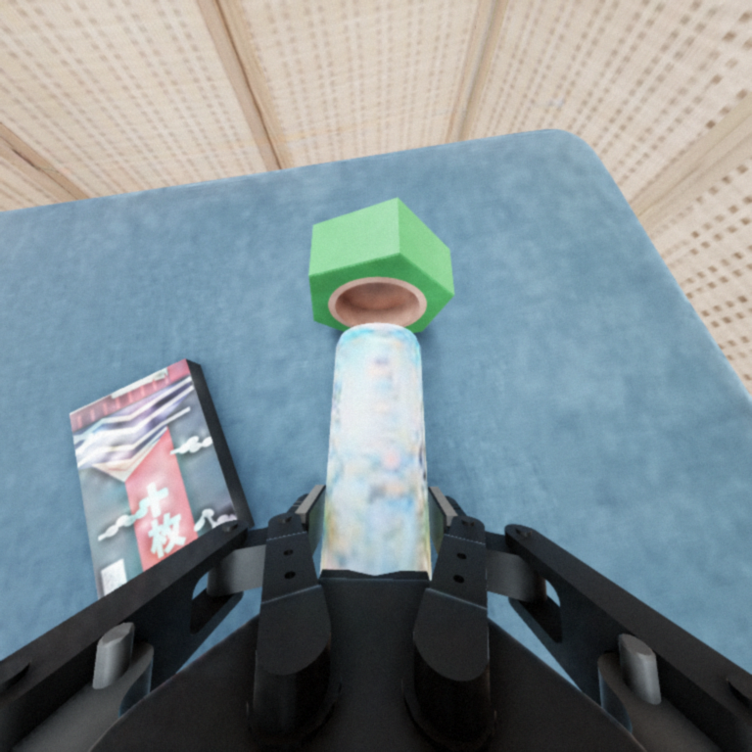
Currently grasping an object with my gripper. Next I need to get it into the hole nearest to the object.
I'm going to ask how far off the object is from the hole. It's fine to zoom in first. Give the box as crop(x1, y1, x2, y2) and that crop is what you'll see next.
crop(160, 230, 600, 670)
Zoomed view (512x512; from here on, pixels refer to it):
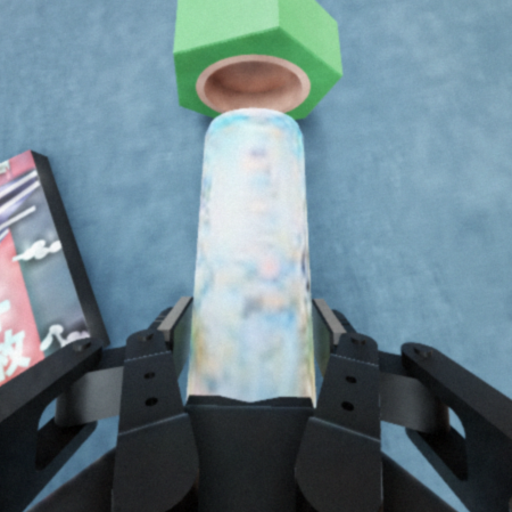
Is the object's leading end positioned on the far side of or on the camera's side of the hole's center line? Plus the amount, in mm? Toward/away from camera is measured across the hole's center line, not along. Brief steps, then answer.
Leading end at [254, 130], hole at [253, 93]
Gap along the axis ≈ 20.6 mm
Pushed straight in, it lands at [253, 98]
Its miss has a component of 5.4 px away from the camera
Scale that way ≈ 0.91 px/mm
Offset = 5.4 / 0.91 = 5.9 mm
Answer: far side, 5.9 mm
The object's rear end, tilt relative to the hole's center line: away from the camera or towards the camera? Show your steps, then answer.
If it were straight, the object would be seen about 66° from end-on
It's seen about 64° from end-on
Its rear end leans 66 - 64 = 2° towards the camera, so its leading end points away from the camera
Answer: towards
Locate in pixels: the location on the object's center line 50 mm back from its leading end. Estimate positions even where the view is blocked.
[253, 217]
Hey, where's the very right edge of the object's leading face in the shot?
[298, 130]
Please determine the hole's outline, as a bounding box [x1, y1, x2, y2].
[204, 60, 302, 115]
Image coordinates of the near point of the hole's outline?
[252, 60]
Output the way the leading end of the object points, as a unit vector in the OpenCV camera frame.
[0.01, -0.96, 0.30]
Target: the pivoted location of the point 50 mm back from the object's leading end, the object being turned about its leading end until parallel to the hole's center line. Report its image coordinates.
[254, 217]
